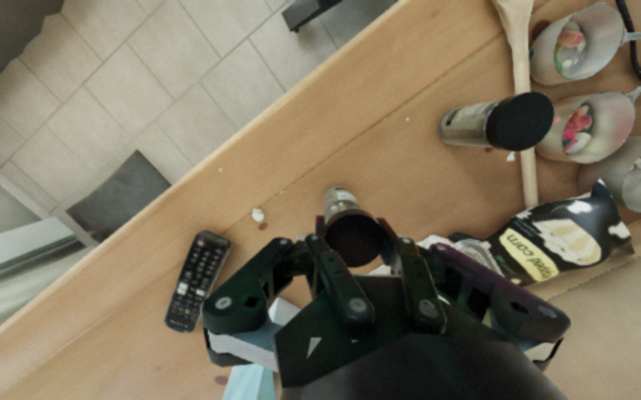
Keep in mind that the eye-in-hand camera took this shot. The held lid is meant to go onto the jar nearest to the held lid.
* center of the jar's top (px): (346,227)
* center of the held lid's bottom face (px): (351,235)
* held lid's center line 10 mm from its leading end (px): (353,242)
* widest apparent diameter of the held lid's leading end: 58 px
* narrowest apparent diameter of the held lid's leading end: 51 px
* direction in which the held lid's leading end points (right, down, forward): [-0.01, -0.31, 0.95]
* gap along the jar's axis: 27 mm
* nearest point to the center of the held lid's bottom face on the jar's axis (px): (350,242)
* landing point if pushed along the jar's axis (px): (347,221)
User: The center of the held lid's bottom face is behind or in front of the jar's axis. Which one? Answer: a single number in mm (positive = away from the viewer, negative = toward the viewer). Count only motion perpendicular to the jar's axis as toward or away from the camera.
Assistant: -6
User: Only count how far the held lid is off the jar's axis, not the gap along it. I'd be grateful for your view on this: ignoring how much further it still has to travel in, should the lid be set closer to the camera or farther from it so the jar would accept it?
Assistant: farther
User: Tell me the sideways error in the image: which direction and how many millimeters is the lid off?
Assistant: Right, 3 mm
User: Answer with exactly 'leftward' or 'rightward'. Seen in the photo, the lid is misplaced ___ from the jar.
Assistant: rightward
